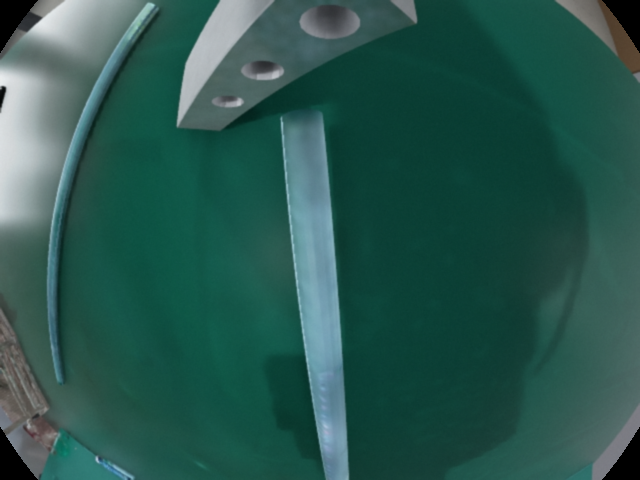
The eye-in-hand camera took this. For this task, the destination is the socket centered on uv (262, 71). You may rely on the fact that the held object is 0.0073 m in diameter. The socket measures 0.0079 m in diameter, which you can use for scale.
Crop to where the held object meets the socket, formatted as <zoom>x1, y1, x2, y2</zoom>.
<zoom>70, 40, 400, 370</zoom>
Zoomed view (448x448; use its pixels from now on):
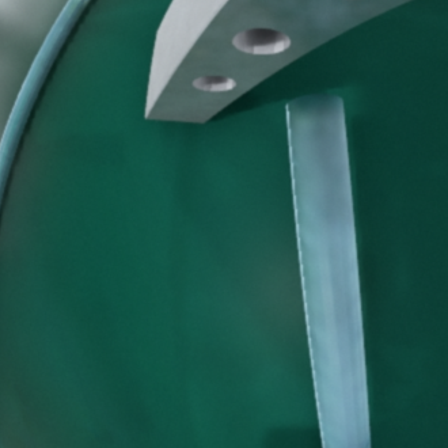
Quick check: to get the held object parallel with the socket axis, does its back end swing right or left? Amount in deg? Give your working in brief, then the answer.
Leading end at (314, 103)
30 mm back along its center line: (335, 329)
If it were straight, that would be at (311, 329)
The difference has a component of 23.6 px right
At about 7.4 px/mm, that's 23.6 / 7.4 = 3.2 mm
Its back end leans asin(3.2 / 30) = 6° that way, so its leading end points left
So: left, 6°
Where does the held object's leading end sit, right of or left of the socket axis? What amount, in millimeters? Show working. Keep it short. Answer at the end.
Leading end at (314, 103), socket at (261, 42)
Gap along the axis ≈ 9.5 mm
Pushed straight in, it lands at (317, 41)
Its miss has a component of 55.6 px right
Scale that way ≈ 7.34 px/mm
Offset = 55.6 / 7.34 = 7.6 mm
So: right, 7.6 mm
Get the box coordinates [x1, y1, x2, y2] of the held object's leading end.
[286, 93, 342, 112]
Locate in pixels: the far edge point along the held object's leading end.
(312, 112)
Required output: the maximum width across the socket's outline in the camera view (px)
58 px
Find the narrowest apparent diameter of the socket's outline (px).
26 px
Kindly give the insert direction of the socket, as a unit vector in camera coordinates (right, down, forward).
[0.02, -0.99, -0.16]
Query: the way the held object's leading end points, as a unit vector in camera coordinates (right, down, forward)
[-0.09, -0.98, -0.15]
